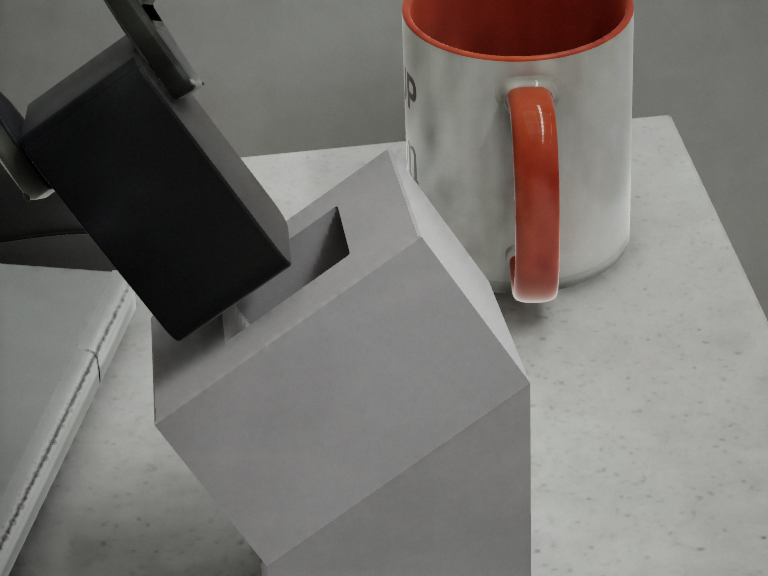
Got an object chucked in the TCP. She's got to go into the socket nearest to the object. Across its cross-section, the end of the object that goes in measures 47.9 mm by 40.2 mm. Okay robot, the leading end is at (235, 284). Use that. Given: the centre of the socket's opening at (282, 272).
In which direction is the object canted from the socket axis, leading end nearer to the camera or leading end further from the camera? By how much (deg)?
0°
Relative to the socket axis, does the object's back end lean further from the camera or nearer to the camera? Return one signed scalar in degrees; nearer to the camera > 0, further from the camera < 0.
0
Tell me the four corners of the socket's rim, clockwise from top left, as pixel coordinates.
(219, 289), (337, 205), (350, 254), (225, 342)
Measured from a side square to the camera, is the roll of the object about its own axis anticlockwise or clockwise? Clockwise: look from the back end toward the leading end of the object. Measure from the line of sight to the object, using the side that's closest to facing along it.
Clockwise
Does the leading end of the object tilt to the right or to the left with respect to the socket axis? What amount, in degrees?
0°
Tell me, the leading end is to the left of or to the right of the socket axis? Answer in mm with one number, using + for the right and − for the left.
-13
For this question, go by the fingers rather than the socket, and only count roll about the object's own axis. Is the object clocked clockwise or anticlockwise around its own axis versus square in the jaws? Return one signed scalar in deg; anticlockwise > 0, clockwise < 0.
0
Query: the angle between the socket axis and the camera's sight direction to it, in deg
75°
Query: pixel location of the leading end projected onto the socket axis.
(268, 253)
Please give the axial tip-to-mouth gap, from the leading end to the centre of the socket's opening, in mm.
7 mm
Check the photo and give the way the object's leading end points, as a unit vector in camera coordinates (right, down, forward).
[0.58, 0.76, 0.29]
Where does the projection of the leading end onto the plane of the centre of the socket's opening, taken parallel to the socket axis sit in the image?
(249, 302)
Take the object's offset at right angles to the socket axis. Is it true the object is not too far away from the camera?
Yes
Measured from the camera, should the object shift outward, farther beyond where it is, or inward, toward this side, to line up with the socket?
Outward
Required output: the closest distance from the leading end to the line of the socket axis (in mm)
14 mm
